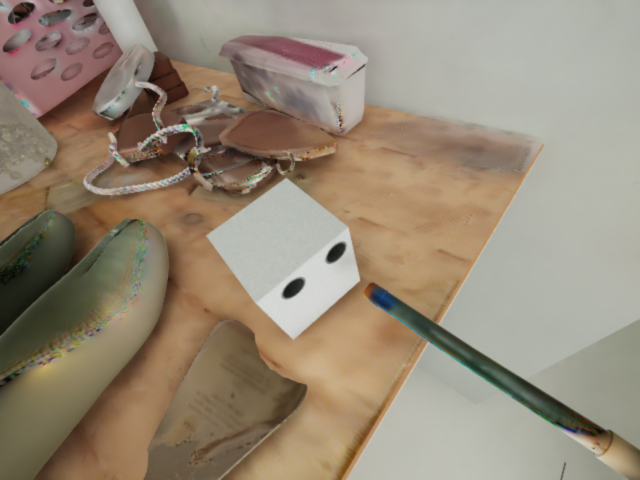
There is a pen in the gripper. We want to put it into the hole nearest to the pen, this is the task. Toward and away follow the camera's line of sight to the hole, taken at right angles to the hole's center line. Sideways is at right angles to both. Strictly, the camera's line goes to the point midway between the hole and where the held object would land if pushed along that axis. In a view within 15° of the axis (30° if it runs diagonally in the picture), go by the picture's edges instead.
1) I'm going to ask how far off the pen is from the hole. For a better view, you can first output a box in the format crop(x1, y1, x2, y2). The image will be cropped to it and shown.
crop(290, 220, 430, 360)
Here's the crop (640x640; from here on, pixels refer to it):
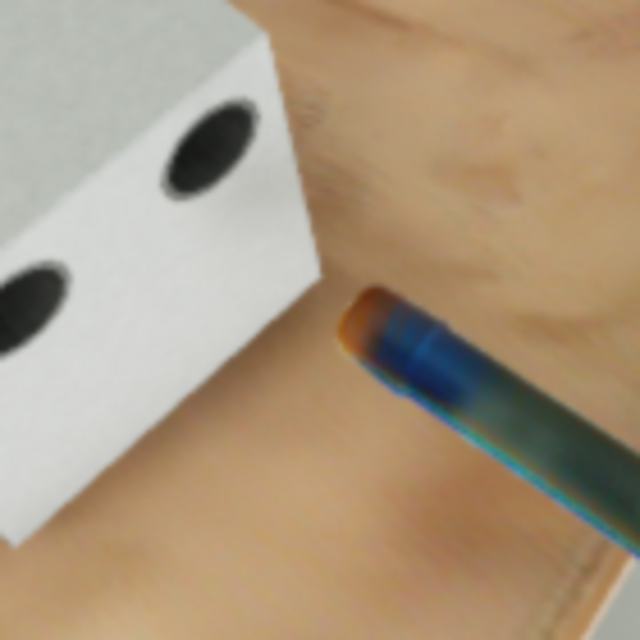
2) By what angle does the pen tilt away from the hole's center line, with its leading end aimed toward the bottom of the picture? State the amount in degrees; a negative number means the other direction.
8
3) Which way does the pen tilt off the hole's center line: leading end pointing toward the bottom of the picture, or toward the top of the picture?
down
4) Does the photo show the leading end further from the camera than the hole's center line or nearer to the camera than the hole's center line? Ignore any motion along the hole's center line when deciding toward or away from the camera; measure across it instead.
further
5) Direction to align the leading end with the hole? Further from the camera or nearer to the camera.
nearer
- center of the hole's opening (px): (211, 150)
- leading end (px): (352, 310)
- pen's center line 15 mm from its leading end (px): (476, 393)
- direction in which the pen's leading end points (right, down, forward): [-0.73, -0.46, 0.50]
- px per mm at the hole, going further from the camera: 4.5
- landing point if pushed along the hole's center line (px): (217, 186)
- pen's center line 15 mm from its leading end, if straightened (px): (461, 410)
